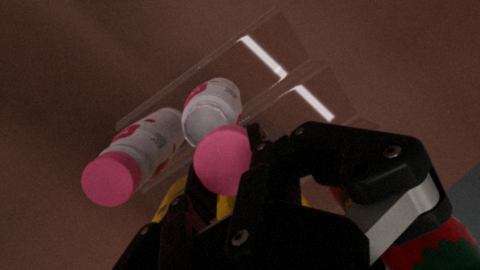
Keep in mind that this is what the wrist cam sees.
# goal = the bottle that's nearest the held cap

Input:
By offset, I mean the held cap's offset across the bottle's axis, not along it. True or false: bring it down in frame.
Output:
False
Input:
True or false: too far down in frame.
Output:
True
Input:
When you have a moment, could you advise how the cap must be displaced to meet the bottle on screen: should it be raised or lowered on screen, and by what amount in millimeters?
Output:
Raised, 11 mm
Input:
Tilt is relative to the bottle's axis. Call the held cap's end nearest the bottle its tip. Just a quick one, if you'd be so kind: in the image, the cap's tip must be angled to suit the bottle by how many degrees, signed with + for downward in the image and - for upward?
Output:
-3.4°
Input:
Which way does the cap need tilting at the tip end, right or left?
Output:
Left
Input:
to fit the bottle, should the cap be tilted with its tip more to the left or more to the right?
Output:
left
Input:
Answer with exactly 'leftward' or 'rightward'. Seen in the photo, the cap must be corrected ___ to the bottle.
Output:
leftward
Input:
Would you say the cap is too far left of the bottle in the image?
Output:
No
